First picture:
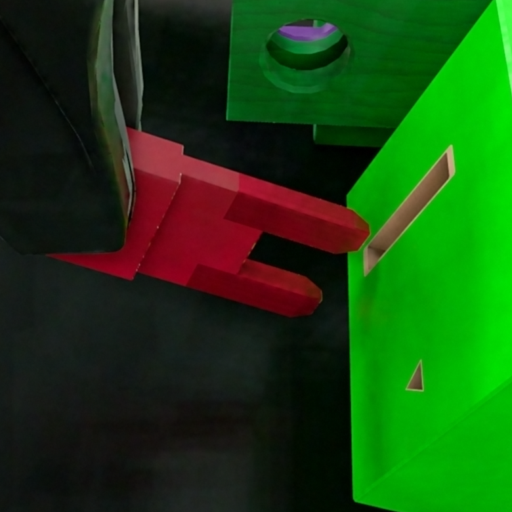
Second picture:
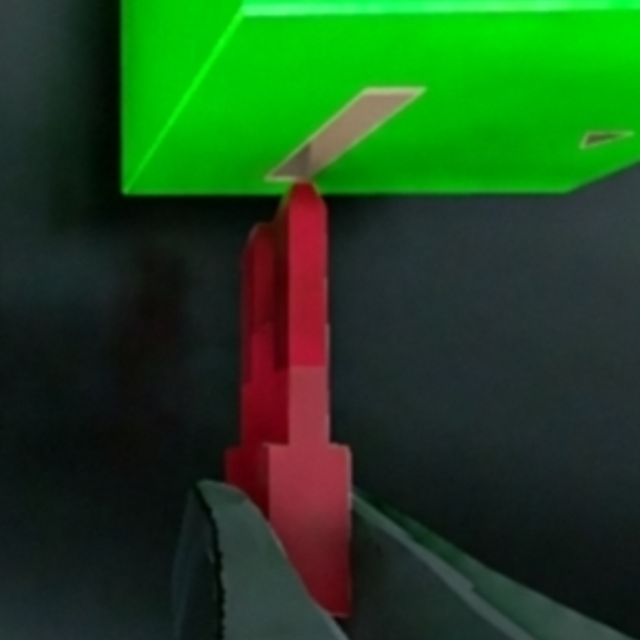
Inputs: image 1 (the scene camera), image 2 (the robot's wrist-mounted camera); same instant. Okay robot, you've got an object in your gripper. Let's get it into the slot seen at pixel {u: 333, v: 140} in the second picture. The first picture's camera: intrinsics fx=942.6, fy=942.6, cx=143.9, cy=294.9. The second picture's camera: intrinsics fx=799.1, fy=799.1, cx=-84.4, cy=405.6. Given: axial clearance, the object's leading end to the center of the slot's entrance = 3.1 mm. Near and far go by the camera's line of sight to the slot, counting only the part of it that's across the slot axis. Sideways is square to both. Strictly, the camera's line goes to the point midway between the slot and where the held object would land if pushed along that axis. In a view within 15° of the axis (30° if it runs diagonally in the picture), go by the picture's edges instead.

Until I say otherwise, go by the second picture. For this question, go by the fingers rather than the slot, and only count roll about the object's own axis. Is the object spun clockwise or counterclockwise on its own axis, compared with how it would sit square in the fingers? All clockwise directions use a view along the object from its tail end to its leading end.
Counterclockwise

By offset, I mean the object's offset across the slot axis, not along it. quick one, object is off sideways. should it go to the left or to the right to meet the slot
to the right

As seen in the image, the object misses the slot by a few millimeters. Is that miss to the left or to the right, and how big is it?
To the left, 6.9 mm

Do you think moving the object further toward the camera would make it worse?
No

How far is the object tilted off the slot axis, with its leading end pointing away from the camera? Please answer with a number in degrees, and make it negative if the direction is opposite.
1.2

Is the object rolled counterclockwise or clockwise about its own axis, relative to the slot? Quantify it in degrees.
6.6° counterclockwise

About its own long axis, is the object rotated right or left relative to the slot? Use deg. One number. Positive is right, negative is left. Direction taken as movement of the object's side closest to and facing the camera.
-6.6
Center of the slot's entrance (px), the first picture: [405, 214]
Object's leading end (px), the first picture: [339, 271]
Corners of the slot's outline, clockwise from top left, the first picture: [446, 151], [449, 177], [368, 271], [367, 246]
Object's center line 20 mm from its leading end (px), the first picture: [239, 240]
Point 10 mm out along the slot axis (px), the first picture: [352, 198]
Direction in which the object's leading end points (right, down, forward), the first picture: [0.94, 0.27, 0.18]
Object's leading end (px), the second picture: [278, 208]
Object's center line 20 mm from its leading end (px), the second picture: [279, 339]
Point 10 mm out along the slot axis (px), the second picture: [334, 217]
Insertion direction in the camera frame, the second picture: [0.01, -1.00, 0.06]
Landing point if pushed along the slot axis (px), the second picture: [278, 188]
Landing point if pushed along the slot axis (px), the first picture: [354, 275]
